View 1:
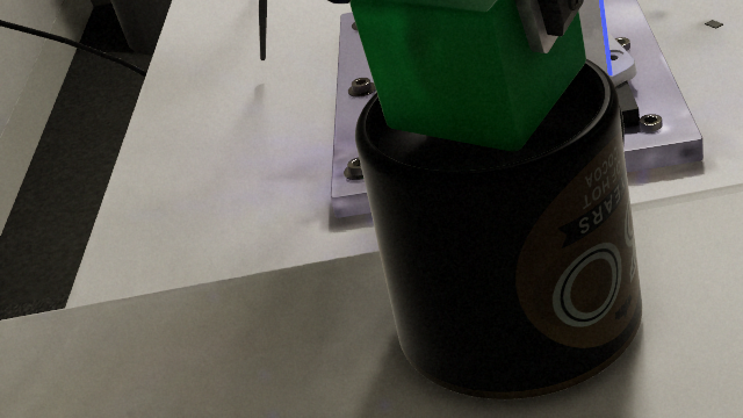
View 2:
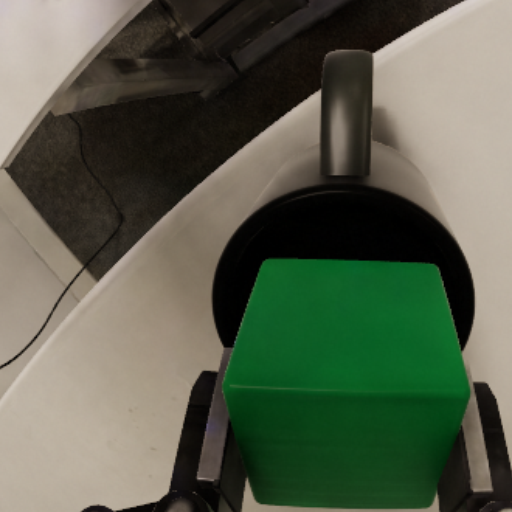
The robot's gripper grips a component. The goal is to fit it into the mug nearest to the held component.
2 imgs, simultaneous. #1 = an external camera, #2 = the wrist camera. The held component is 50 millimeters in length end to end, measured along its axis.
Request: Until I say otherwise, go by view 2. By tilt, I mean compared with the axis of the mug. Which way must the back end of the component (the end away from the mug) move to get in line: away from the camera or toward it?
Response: Toward it
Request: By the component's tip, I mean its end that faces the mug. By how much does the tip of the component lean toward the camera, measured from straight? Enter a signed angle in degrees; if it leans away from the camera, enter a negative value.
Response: 7°
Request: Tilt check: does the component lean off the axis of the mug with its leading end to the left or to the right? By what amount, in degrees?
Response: Left, 1 deg
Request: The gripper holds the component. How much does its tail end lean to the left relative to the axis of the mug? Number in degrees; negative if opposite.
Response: -1
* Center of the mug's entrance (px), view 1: [482, 104]
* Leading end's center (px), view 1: [487, 95]
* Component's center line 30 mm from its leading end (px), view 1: [469, 18]
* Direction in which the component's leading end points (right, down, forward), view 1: [0.25, 0.74, 0.62]
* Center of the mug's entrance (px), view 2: [341, 321]
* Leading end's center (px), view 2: [348, 326]
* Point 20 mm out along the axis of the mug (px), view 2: [338, 358]
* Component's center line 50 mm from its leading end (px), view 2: [345, 464]
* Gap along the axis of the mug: 3.6 mm
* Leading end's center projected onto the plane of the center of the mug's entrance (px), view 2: [348, 320]
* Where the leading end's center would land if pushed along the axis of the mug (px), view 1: [489, 105]
